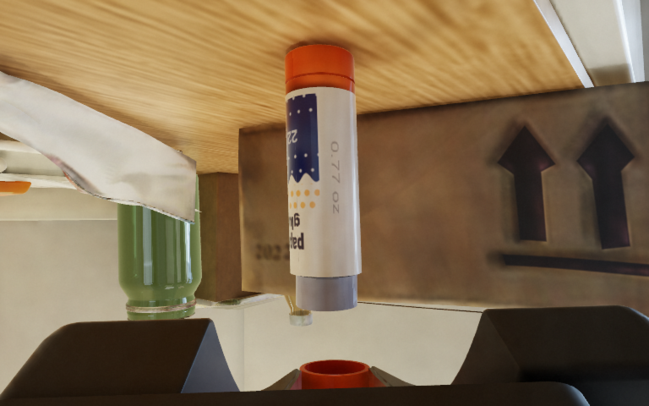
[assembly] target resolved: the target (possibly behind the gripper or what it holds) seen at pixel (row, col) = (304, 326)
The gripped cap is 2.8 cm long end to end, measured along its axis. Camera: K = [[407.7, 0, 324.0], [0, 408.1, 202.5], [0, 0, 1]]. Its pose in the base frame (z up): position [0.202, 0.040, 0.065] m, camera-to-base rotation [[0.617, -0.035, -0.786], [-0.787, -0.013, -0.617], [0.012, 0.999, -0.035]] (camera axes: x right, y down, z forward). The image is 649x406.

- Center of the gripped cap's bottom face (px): (334, 366)
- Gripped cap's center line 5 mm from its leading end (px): (334, 380)
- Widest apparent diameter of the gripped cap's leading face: 71 px
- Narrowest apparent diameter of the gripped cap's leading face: 16 px
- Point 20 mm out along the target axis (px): (327, 361)
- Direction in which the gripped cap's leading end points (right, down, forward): [-0.01, -0.99, 0.17]
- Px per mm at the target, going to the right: 2.8
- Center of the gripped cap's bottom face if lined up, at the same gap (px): (327, 377)
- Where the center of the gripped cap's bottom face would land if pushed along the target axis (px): (333, 298)

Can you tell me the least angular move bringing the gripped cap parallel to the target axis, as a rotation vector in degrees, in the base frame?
[5, -6, 0]

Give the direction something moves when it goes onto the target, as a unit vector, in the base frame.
[0.00, 0.00, -1.00]

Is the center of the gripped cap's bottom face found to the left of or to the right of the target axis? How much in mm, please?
2.7 mm right

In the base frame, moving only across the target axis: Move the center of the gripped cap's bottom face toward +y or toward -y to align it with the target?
+y

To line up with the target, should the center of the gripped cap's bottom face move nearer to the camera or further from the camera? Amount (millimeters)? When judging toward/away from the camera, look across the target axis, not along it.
10.4 mm nearer

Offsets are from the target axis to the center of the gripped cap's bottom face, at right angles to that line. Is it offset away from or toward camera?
Away

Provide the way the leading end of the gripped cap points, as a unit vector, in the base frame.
[-0.10, -0.08, -0.99]

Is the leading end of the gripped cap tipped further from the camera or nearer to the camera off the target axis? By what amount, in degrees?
8 degrees further

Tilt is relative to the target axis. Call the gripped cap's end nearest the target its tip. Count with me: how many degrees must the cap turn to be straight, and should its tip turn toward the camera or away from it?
8 degrees, toward the camera.
